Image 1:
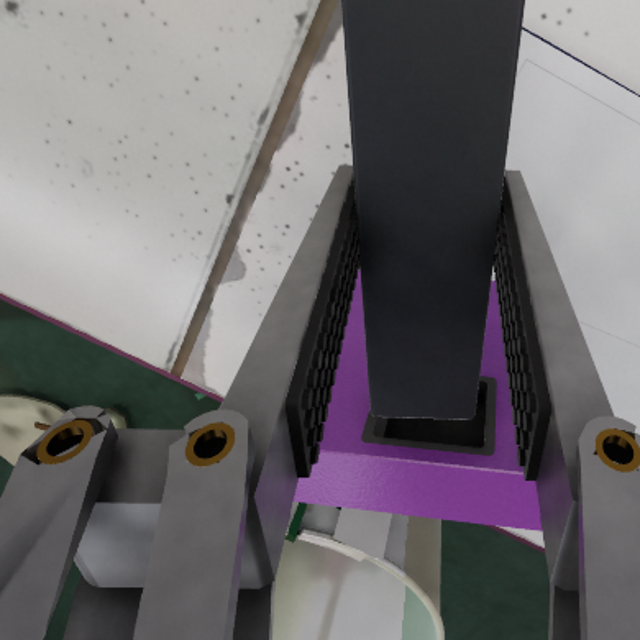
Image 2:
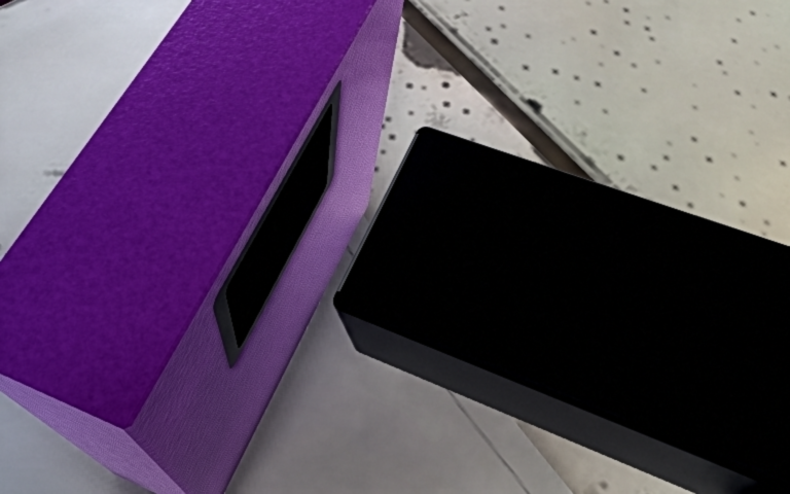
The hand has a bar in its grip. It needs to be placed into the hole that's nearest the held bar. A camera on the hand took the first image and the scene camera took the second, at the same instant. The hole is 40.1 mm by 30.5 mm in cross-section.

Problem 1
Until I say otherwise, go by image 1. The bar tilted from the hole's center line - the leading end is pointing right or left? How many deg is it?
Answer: 1.0° left
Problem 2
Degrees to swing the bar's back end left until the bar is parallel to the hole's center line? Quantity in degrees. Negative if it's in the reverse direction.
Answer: +1.0
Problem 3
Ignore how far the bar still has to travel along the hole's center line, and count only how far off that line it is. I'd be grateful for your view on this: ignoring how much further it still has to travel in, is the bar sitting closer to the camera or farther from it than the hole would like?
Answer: closer
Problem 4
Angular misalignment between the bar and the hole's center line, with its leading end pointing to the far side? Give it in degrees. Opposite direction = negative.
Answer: +10.4
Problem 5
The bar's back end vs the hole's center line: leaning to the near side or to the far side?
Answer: Near side
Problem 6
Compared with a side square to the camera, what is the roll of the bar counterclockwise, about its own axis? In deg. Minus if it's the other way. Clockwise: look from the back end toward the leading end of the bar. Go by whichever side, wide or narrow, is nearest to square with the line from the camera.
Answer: -1.4
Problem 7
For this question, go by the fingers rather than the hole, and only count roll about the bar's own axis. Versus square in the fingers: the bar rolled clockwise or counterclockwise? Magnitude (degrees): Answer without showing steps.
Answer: 0.8° clockwise
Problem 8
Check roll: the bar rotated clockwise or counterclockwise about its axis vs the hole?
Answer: Counterclockwise
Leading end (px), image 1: (424, 385)
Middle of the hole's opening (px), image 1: (433, 407)
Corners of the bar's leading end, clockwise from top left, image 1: (379, 353), (472, 356), (474, 421), (369, 418)
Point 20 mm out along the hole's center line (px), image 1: (433, 366)
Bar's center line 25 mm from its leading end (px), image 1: (425, 339)
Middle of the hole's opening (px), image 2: (284, 229)
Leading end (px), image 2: (384, 240)
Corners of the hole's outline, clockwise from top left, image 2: (332, 99), (326, 185), (238, 350), (225, 290)
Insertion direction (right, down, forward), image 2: [-0.92, -0.39, 0.07]
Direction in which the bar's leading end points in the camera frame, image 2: [-0.91, -0.34, 0.24]
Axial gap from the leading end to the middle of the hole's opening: 0.0182 m
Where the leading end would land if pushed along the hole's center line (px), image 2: (289, 200)
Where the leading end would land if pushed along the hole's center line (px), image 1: (424, 423)
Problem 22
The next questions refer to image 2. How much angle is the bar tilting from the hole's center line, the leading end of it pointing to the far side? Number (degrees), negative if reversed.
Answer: +10.2
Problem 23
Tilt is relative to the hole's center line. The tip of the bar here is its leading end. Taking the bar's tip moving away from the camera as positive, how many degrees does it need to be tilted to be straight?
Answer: -10.2°
